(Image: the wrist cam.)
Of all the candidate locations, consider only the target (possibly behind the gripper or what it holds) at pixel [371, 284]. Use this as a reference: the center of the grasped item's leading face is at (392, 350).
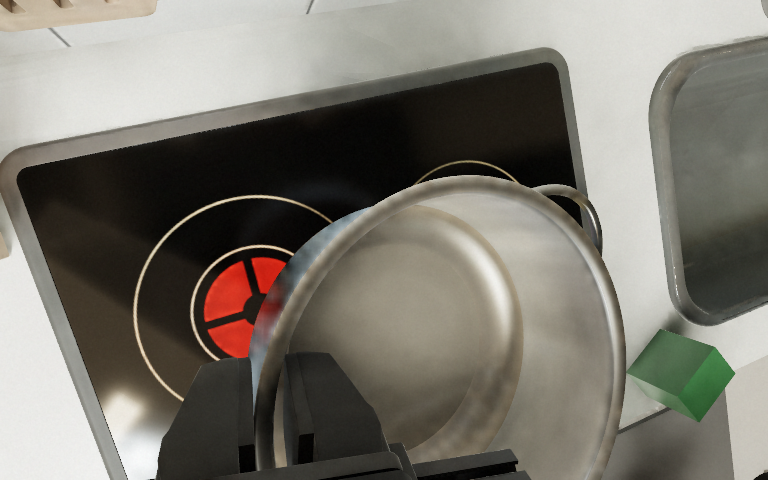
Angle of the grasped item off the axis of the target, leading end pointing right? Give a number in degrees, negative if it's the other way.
-8

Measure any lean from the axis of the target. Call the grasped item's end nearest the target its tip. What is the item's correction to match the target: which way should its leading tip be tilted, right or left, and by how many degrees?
Right, 8 degrees

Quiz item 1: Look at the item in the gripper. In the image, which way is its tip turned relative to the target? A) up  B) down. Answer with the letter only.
B

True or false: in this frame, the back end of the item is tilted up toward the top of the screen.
True

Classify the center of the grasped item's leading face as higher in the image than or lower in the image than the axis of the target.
Lower

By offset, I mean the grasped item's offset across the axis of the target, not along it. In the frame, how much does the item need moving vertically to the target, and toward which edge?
12.7 mm, toward the top edge

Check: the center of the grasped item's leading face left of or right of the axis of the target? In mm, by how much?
Left, 9.9 mm

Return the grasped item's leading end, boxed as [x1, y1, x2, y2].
[264, 223, 493, 477]

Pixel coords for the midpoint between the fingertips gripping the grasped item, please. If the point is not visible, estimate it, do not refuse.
(267, 387)

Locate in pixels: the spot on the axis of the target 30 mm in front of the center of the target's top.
(390, 297)

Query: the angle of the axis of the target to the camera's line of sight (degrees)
20°

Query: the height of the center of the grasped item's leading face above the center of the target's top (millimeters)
62.1 mm

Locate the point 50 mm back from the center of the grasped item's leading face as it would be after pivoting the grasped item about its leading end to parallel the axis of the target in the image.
(450, 409)

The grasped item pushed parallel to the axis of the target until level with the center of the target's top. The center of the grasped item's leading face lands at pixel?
(352, 310)
